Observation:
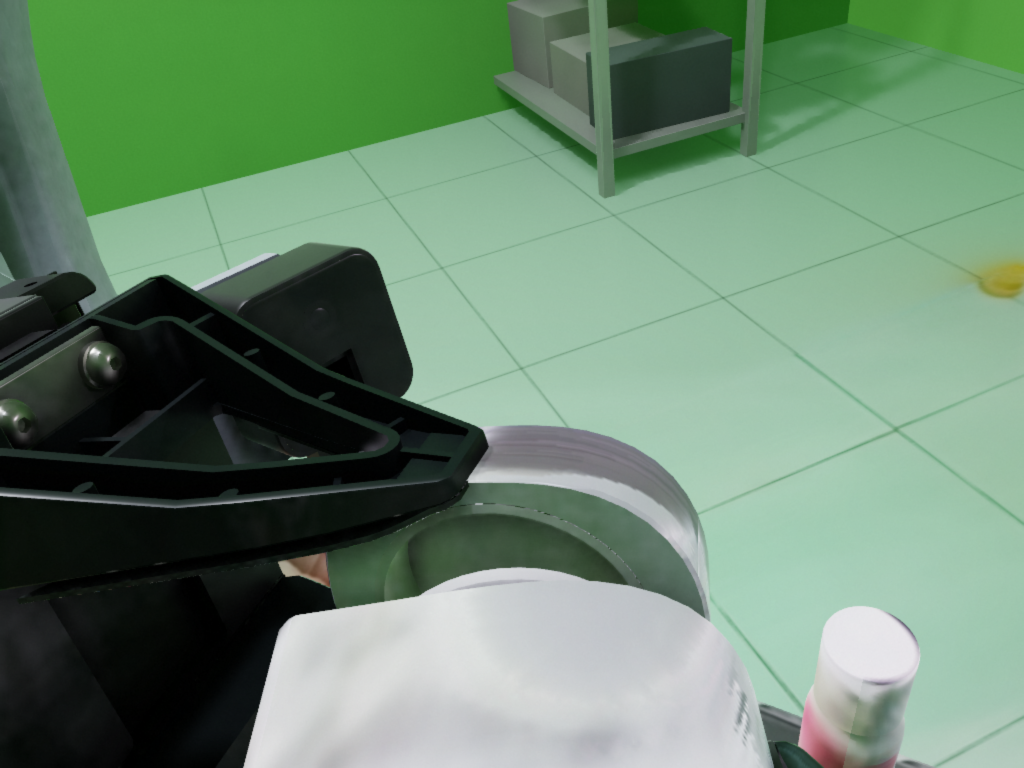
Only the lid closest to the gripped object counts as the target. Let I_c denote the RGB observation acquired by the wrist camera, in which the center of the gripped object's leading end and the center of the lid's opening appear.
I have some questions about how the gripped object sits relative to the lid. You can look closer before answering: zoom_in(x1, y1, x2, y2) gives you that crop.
zoom_in(320, 198, 890, 768)
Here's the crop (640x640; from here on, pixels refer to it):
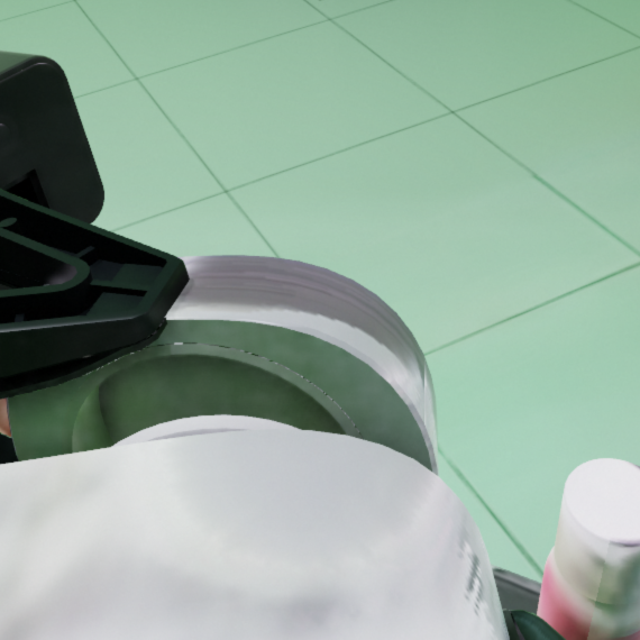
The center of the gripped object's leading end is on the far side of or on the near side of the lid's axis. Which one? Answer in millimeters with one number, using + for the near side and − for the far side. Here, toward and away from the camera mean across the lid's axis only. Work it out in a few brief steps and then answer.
Leading end at (222, 533), lid at (213, 475)
Gap along the axis ≈ 12.6 mm
Pushed straight in, it lands at (243, 455)
Its miss has a component of 27.5 px to the near side
Scale that way ≈ 5.74 px/mm
Offset = 27.5 / 5.74 = 4.8 mm
So: 4.8
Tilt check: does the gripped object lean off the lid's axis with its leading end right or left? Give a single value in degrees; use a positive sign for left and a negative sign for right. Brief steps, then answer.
Leading end at (222, 533)
10 mm back along its center line: (222, 610)
If it were straight, that would be at (202, 607)
The difference has a component of 20.3 px right
At about 9.68 px/mm, that's 20.3 / 9.68 = 2.1 mm
Its rear end leans asin(2.1 / 10) = 12° that way, so its leading end points left
So: 12
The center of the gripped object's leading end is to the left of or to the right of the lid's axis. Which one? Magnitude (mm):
2.8 mm right
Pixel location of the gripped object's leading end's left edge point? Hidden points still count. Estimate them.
(65, 511)
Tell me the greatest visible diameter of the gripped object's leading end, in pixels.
316
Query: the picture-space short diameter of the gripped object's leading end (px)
218
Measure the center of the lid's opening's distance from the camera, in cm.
12.6 cm
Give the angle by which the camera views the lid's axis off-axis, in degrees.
46
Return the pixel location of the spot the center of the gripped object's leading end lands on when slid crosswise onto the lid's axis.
(190, 553)
